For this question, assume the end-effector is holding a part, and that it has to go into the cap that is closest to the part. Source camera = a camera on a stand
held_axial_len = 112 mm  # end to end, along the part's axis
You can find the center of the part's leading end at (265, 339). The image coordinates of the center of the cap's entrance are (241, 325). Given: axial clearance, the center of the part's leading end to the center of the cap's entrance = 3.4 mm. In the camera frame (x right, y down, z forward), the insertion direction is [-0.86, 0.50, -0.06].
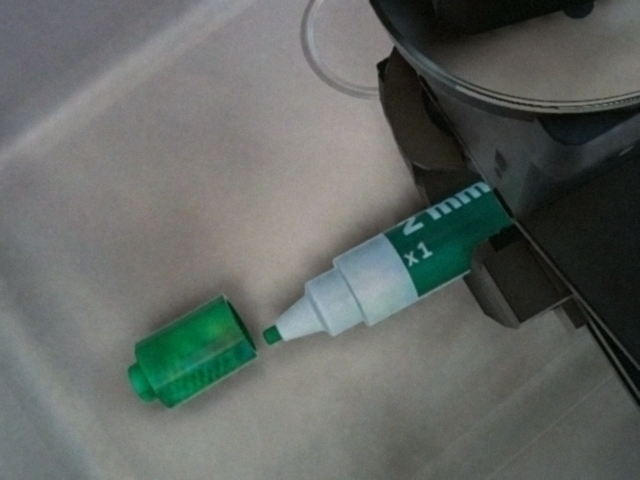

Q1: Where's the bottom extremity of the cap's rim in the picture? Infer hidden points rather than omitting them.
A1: (256, 351)
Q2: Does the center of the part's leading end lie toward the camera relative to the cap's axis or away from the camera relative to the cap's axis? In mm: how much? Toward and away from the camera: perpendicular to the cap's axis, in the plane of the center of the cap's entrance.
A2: Hard to tell from this view: somewhere between 8.0 mm toward and 3.0 mm away. A closer look or another angle would help.
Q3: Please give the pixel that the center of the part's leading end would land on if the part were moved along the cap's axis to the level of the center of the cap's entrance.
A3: (252, 346)
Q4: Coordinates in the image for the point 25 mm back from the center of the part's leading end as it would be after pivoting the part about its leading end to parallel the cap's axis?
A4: (360, 283)
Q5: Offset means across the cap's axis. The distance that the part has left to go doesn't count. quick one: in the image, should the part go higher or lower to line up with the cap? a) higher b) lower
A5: a
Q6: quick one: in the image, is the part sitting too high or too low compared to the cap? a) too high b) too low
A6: b
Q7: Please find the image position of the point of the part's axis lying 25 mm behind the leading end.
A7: (362, 286)
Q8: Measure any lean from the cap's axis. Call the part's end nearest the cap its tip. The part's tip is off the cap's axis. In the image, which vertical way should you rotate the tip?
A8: Down
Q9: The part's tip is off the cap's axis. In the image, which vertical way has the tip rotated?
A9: Up
